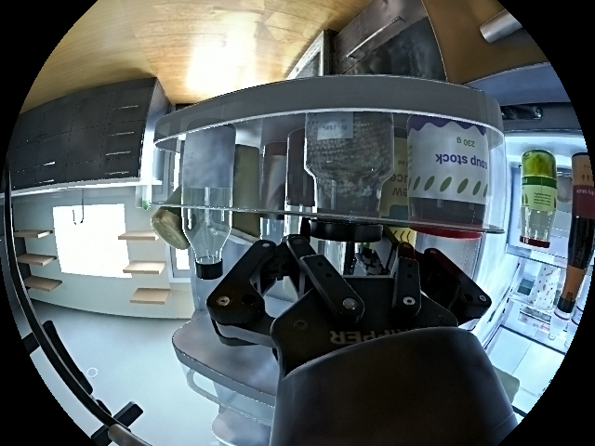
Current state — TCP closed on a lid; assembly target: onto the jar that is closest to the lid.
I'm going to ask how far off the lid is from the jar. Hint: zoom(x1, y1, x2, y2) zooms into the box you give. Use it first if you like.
zoom(290, 160, 430, 300)
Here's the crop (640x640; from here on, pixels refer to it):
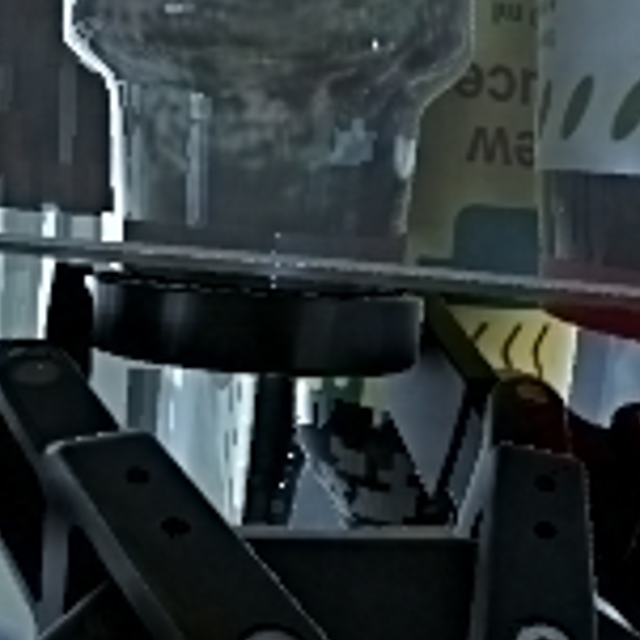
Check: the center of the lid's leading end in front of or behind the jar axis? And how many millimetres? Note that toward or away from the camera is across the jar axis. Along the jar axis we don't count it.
Can't tell exactly from this view: somewhere between 22 mm in front and 6 mm behind. A closer look or another angle would help.
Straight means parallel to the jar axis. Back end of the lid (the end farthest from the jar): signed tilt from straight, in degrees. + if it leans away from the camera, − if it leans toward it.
-5°
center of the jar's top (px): (254, 270)
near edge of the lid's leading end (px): (252, 292)
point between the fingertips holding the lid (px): (238, 315)
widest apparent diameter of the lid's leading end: 341 px
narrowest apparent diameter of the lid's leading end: 16 px
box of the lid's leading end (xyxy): [82, 271, 423, 299]
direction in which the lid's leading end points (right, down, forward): [0.06, -1.00, -0.06]
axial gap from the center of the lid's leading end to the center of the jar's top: 2 mm
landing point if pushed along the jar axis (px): (254, 270)
